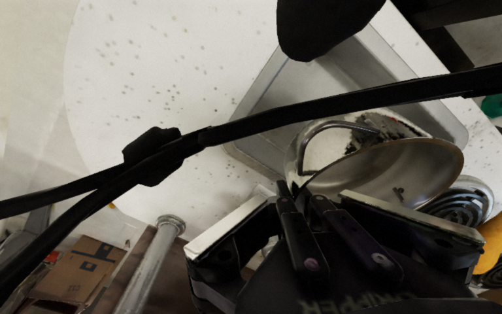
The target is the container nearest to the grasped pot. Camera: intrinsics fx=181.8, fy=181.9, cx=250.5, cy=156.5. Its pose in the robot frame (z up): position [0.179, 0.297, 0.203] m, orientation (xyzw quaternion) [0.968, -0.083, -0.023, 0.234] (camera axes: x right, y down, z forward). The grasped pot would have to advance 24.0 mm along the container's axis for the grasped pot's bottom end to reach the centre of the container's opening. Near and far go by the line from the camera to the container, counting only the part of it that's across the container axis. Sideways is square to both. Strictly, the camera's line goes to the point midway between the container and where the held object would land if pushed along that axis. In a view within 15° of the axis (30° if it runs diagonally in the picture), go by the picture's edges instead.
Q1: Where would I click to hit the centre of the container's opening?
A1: (343, 143)
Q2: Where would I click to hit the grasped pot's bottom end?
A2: (336, 150)
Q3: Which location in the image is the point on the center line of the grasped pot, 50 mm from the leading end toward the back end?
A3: (360, 188)
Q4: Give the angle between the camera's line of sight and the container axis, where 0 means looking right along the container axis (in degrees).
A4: 35 deg
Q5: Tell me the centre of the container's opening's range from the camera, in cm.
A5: 24.5 cm
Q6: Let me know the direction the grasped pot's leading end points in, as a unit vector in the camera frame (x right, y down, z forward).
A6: [-0.07, -0.69, 0.72]
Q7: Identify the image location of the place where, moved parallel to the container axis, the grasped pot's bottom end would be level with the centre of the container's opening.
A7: (328, 141)
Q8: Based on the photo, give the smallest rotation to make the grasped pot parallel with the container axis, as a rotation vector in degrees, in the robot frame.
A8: [-17, -1, 0]
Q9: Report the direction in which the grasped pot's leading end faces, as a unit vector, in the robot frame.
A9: [-0.02, 0.29, -0.96]
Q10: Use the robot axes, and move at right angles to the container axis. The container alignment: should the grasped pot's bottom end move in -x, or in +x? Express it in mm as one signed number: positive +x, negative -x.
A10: 17.5
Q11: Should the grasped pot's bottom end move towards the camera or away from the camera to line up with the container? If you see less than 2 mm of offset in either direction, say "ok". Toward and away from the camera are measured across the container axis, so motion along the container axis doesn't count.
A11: away
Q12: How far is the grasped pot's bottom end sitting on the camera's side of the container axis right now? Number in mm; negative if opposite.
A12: 15.0
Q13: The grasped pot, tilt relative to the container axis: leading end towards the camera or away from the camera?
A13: towards
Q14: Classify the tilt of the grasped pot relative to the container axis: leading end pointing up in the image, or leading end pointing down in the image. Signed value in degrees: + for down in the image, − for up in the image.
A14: -10
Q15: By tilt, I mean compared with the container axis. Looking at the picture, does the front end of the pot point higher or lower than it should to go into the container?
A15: higher
